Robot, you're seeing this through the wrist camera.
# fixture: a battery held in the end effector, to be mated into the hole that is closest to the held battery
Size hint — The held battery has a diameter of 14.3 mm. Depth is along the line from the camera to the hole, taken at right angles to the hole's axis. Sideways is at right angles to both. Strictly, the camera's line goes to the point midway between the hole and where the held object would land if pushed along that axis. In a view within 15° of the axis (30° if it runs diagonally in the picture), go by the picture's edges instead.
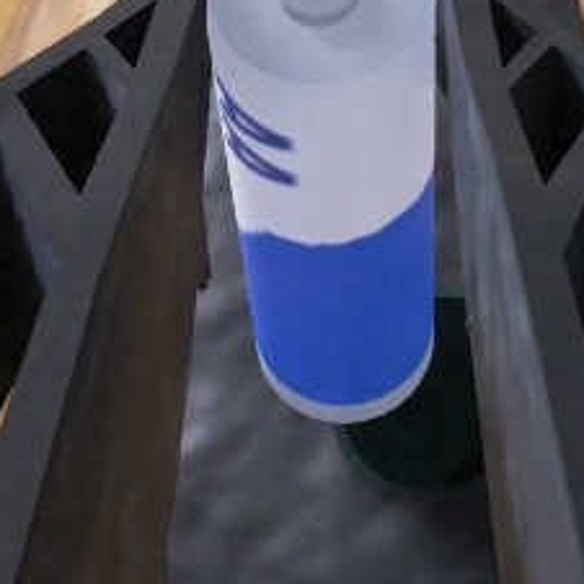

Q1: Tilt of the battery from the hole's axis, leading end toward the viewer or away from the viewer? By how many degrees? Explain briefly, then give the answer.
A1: Leading end at (345,342)
30 mm back along its center line: (331,151)
If it were straight, that would be at (225,155)
The difference has a component of 46.0 px toward the viewer
At about 11.71 px/mm, that's 46.0 / 11.71 = 3.9 mm
Its rear end leans asin(3.9 / 30) = 7° that way, so its leading end points away from the viewer
So: Away, 7°
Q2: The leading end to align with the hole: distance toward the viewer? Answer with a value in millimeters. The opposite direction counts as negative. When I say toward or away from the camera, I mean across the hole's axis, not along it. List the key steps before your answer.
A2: Leading end at (345,342), hole at (435,389)
Gap along the axis ≈ 2.2 mm
Pushed straight in, it lands at (352,353)
Its miss has a component of 76.2 px away from the viewer
Scale that way ≈ 11.2 px/mm
Offset = 76.2 / 11.2 = 6.8 mm
So: 6.8
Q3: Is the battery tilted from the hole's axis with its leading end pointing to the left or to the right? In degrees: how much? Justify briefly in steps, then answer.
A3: Leading end at (345,342)
30 mm back along its center line: (331,151)
If it were straight, that would be at (225,155)
The difference has a component of 91.2 px to the right
At about 14.44 px/mm, that's 91.2 / 14.44 = 6.3 mm
Its rear end leans asin(6.3 / 30) = 12° that way, so its leading end points to the left
So: Left, 12°
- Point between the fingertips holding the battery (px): (331,43)
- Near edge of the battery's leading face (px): (387,417)
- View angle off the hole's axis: 28°
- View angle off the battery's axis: 25°
